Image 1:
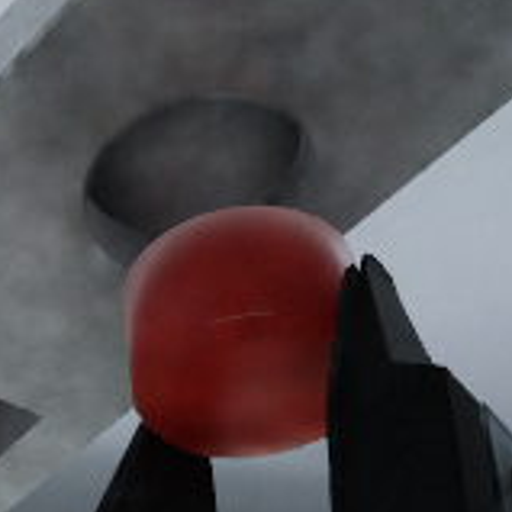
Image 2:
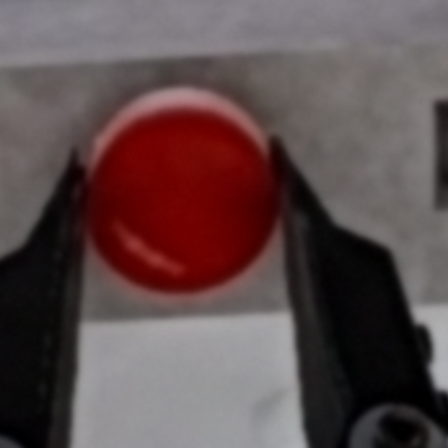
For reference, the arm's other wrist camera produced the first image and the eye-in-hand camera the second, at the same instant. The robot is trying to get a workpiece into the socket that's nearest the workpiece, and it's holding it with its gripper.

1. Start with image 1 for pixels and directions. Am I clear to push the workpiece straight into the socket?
Not yet. Tilt the workpiece's rear end 5° to the right and 3° nearer to the camera, pivoting on its leading end. Shift the workpiece 1 mm to the left and 6 mm nearer to the camera. Then push it straight in.

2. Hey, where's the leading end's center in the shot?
(240, 290)

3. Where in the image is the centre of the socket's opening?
(202, 193)

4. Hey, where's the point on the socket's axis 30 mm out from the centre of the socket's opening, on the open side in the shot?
(250, 357)

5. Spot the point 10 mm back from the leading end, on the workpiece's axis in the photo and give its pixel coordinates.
(252, 350)

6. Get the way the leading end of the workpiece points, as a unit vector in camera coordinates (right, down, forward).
[-0.16, -0.77, 0.62]

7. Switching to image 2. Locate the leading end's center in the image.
(181, 170)

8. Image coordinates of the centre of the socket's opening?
(176, 170)

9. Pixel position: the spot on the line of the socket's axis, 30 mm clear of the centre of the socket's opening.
(161, 248)

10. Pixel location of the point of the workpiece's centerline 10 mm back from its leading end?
(182, 194)

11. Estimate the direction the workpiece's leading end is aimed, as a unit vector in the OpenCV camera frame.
[-0.10, -0.24, 0.97]

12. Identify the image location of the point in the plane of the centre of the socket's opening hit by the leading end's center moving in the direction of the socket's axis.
(186, 141)

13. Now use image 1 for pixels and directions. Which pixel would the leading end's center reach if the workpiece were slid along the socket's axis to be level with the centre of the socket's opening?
(220, 223)
